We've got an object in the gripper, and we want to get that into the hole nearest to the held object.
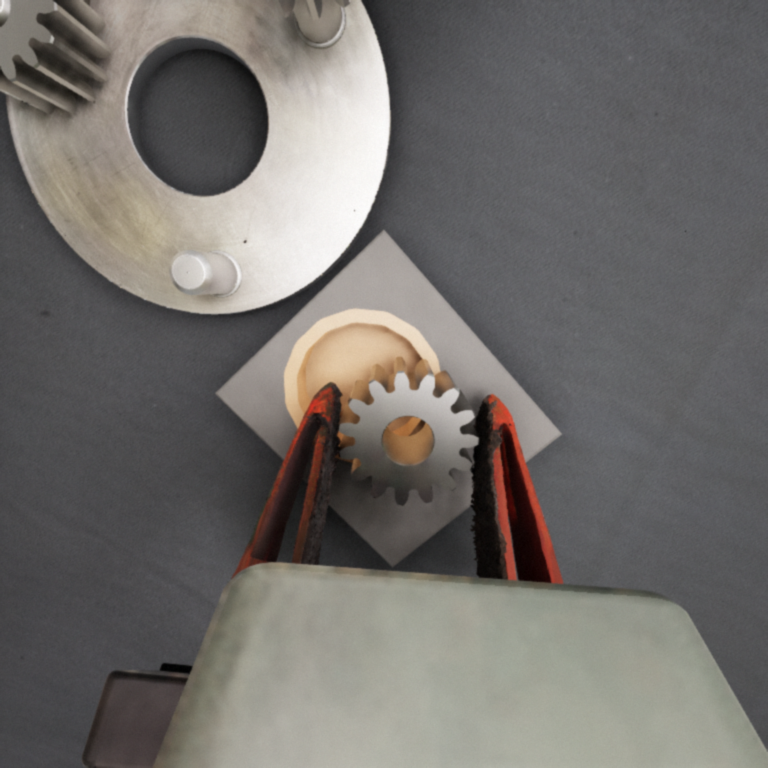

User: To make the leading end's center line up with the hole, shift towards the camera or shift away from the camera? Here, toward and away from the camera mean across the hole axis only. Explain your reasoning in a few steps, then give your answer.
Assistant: Leading end at x=405, y=415, hole at x=362, y=389
Gap along the axis ≈ 2.4 mm
Pushed straight in, it lands at x=405, y=413
Its miss has a component of 19.9 px away from the camera
Scale that way ≈ 2.71 px/mm
Offset = 19.9 / 2.71 = 7.3 mm
So: towards
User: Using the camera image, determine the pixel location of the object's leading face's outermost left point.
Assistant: x=345, y=409
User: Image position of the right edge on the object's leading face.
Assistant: x=465, y=421
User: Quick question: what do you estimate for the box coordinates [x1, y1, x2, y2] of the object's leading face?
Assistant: [345, 356, 465, 470]
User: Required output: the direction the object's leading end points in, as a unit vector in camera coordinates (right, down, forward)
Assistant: [0.02, -0.23, 0.97]
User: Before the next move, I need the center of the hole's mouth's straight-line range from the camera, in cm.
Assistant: 15.3 cm
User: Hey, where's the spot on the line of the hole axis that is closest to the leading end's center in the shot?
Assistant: x=362, y=391
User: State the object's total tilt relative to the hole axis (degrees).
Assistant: 1
